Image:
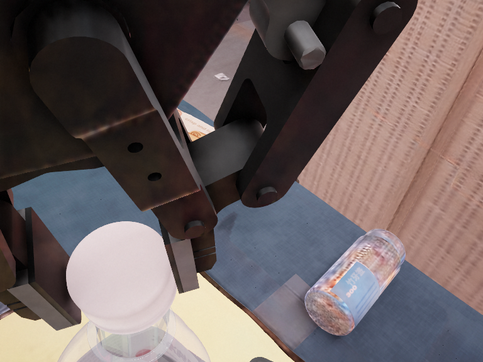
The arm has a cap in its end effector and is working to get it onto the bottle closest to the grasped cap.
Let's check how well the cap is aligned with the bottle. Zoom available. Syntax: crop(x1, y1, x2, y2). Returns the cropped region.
crop(40, 180, 190, 330)
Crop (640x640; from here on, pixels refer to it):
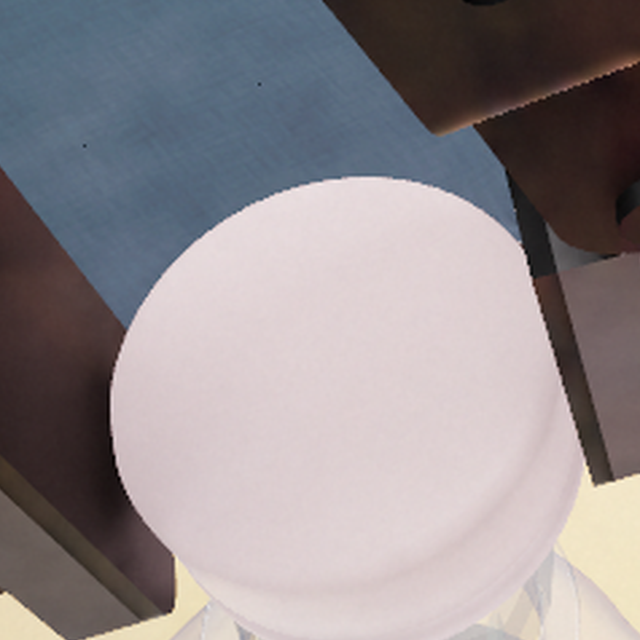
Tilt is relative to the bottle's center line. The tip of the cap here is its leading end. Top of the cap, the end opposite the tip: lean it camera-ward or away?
Away
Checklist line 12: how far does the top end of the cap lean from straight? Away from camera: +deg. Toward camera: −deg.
-12°
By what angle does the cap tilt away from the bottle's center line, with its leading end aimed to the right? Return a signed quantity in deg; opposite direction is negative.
+11
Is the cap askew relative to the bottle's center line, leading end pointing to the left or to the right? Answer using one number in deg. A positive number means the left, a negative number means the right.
-11
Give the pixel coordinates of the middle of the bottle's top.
[389, 524]
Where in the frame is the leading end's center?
[382, 452]
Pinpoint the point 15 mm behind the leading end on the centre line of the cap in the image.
[338, 376]
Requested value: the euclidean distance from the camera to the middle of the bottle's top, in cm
16.7 cm
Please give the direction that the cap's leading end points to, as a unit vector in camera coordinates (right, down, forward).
[0.00, 0.56, 0.83]
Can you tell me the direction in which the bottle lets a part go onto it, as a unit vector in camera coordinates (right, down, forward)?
[-0.14, 0.74, 0.66]
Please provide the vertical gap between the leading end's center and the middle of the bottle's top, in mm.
10 mm
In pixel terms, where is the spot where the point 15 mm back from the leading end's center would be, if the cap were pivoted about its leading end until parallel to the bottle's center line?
[377, 332]
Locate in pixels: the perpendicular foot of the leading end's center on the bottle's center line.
[386, 453]
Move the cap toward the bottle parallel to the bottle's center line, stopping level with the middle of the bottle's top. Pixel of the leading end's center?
[384, 523]
